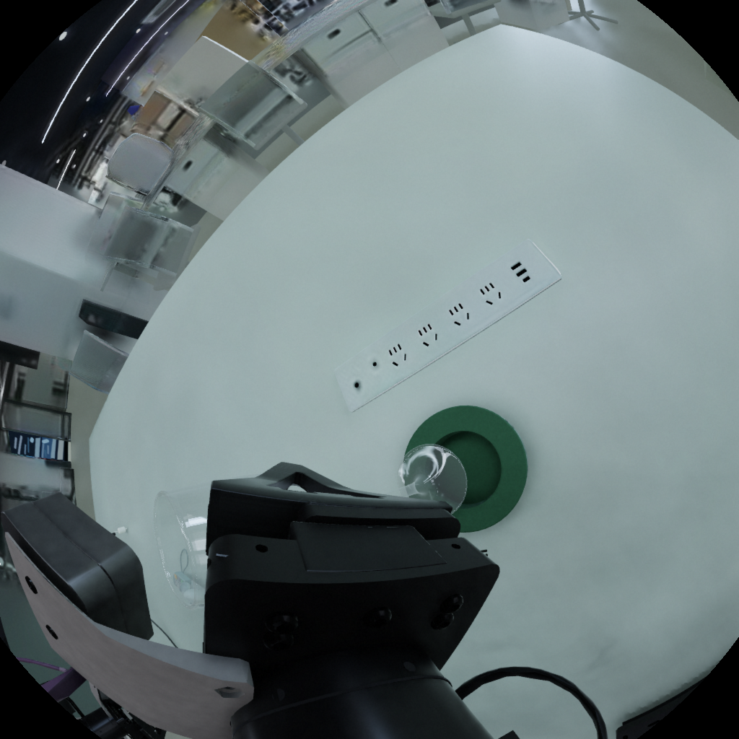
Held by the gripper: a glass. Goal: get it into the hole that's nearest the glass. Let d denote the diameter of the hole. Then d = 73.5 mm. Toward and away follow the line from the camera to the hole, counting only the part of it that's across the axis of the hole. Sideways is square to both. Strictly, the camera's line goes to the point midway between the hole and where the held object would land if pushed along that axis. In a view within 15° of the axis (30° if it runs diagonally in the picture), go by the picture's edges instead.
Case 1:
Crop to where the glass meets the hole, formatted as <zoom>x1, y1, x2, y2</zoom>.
<zoom>360, 320, 590, 550</zoom>
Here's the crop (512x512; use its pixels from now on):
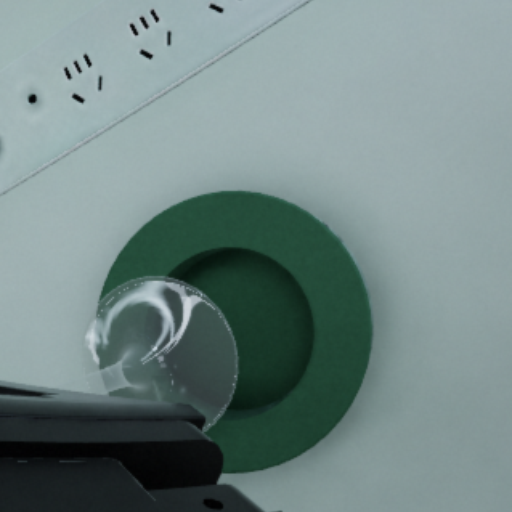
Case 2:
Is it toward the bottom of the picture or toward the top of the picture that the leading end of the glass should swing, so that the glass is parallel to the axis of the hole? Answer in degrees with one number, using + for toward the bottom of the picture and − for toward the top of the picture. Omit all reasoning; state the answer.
1
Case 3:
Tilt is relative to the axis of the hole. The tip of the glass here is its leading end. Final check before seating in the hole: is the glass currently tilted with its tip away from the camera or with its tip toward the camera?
It is tilted with its tip 8° toward the camera.
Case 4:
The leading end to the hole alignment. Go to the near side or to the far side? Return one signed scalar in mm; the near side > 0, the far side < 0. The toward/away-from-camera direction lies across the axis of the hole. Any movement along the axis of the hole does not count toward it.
23.1
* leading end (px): (157, 361)
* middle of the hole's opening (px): (226, 334)
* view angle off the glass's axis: 28°
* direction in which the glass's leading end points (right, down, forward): [0.61, 0.13, 0.78]
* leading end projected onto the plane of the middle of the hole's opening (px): (177, 353)
